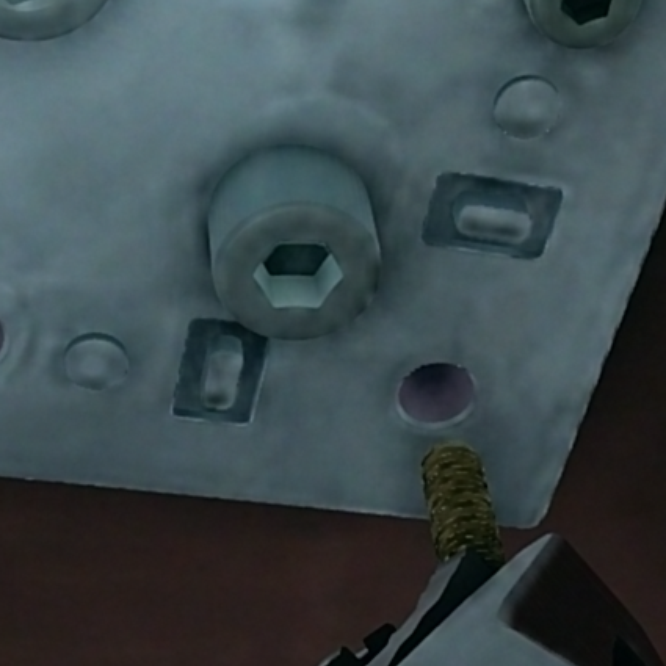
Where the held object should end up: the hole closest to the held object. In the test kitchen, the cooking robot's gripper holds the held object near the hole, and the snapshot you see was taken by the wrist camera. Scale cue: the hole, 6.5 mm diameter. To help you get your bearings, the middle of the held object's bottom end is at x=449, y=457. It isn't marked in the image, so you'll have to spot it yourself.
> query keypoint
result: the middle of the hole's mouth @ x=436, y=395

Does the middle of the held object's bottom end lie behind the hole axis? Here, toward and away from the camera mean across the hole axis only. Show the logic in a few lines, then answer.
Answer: Leading end at x=449, y=457, hole at x=436, y=395
Gap along the axis ≈ 12.7 mm
Pushed straight in, it lands at x=427, y=360
Its miss has a component of 36.8 px toward the viewer
Scale that way ≈ 9.27 px/mm
Offset = 36.8 / 9.27 = 4.0 mm
Final answer: No
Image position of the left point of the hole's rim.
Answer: x=399, y=404
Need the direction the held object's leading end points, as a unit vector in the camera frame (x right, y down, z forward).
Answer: [-0.15, -0.63, 0.76]
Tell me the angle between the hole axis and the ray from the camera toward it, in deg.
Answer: 39
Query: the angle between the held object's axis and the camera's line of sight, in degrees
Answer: 40
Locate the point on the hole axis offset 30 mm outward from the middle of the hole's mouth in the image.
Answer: x=495, y=649
